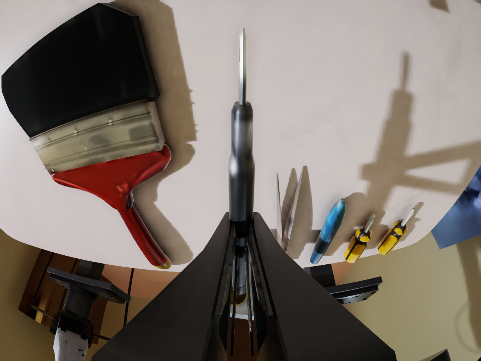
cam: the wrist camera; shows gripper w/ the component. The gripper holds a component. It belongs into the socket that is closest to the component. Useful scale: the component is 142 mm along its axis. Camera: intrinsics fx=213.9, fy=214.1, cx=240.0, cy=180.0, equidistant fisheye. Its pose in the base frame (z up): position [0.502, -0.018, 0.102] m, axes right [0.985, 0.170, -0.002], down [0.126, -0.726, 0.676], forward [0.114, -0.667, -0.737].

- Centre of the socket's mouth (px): (235, 294)
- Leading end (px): (240, 287)
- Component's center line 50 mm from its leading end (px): (240, 247)
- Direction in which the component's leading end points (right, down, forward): [-0.01, 0.79, 0.61]
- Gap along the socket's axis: 6.4 mm
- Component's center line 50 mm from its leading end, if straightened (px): (233, 254)
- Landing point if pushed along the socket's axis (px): (240, 290)
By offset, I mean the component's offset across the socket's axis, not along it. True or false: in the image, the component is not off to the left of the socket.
True
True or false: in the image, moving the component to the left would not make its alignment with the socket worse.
True
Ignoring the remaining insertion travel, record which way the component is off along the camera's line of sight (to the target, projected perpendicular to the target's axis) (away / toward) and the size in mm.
Away, 1.7 mm
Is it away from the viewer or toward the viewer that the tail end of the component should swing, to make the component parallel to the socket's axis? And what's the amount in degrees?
Toward, 4°
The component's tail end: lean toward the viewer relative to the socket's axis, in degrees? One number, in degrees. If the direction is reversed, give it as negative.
-4
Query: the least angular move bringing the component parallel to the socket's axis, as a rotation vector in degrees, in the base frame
[5, 1, 4]
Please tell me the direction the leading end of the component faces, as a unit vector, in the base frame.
[0.16, -0.98, 0.09]
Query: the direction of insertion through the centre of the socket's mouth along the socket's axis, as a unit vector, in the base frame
[0.23, -0.97, 0.00]
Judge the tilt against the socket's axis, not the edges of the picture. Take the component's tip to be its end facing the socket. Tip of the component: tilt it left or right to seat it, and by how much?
Right by 5°
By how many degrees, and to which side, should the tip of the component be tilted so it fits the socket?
5° to the right
